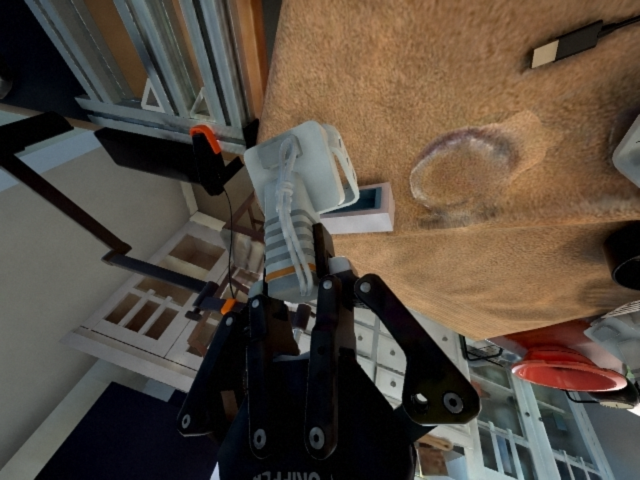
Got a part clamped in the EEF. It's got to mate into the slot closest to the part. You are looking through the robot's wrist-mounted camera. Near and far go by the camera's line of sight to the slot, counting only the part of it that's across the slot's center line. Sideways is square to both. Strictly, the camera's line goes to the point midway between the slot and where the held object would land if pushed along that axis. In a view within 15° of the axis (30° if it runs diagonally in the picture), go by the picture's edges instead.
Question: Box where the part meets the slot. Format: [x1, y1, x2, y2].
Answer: [170, 20, 430, 280]
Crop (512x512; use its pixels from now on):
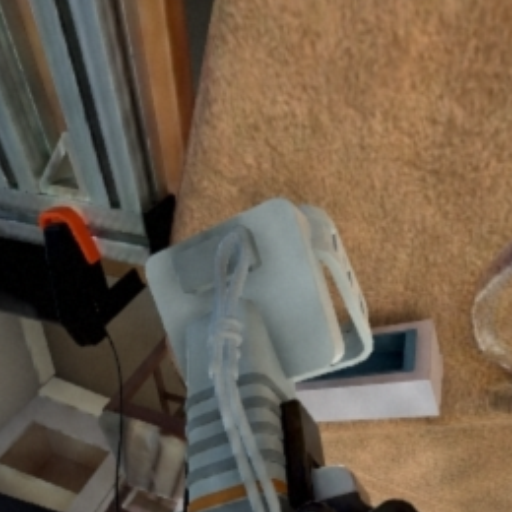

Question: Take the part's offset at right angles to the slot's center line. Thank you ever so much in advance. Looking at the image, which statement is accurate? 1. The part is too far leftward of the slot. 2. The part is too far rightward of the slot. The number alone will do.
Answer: 1

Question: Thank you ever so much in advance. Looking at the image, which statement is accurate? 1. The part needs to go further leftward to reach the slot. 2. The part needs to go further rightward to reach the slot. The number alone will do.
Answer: 2

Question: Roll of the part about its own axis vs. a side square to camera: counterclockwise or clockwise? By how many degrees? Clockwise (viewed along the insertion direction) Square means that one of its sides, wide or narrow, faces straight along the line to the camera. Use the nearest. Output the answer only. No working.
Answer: 23° clockwise

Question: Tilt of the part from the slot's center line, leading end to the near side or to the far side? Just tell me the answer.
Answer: far side

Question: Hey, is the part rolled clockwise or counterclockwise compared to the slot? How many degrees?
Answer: 13° counterclockwise

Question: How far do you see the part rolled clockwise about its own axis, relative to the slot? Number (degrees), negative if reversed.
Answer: -13

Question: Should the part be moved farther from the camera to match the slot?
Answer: Yes

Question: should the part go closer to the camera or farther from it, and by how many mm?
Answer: farther from the camera, 13 mm

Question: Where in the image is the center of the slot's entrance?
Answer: [340, 358]

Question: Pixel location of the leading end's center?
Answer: [307, 359]

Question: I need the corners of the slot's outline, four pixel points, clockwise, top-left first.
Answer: [287, 349], [406, 332], [402, 369], [279, 382]

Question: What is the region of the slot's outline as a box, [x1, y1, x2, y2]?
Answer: [279, 332, 406, 382]

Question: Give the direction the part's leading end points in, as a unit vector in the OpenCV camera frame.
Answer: [0.40, 0.39, 0.83]

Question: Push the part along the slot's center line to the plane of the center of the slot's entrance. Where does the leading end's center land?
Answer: [324, 386]

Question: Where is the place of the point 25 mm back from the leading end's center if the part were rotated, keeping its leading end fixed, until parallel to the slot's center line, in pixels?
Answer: [287, 328]
